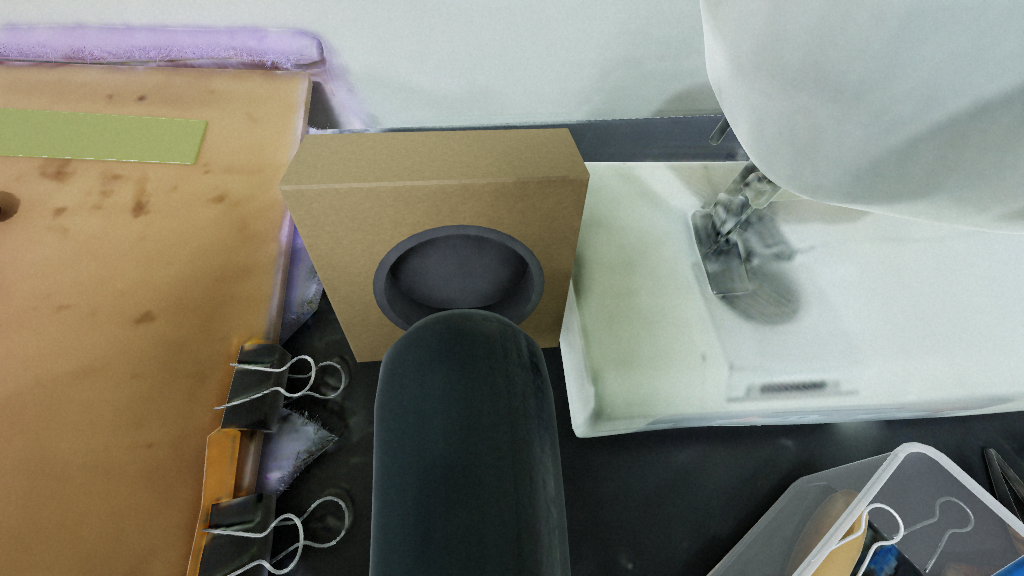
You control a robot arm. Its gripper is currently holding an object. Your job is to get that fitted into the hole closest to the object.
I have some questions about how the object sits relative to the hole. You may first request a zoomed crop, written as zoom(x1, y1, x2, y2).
zoom(210, 106, 680, 576)
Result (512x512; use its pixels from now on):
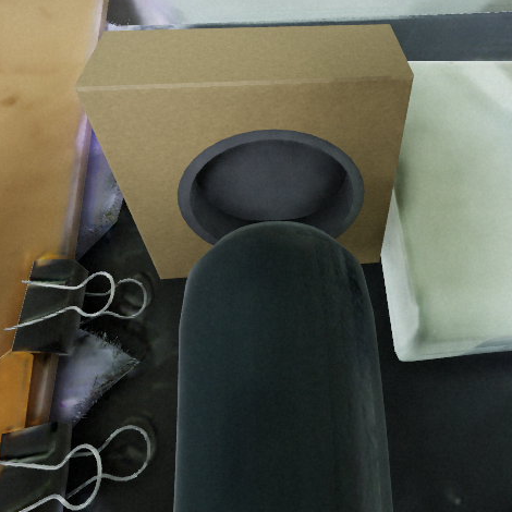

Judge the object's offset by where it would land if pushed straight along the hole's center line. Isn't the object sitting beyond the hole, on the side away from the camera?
Yes

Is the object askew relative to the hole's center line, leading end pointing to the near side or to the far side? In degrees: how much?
0°

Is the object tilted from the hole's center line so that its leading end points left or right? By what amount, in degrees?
1° right
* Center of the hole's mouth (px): (273, 203)
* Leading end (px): (276, 261)
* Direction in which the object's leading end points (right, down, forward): [-0.10, -0.72, 0.69]
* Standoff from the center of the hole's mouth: 19.0 mm
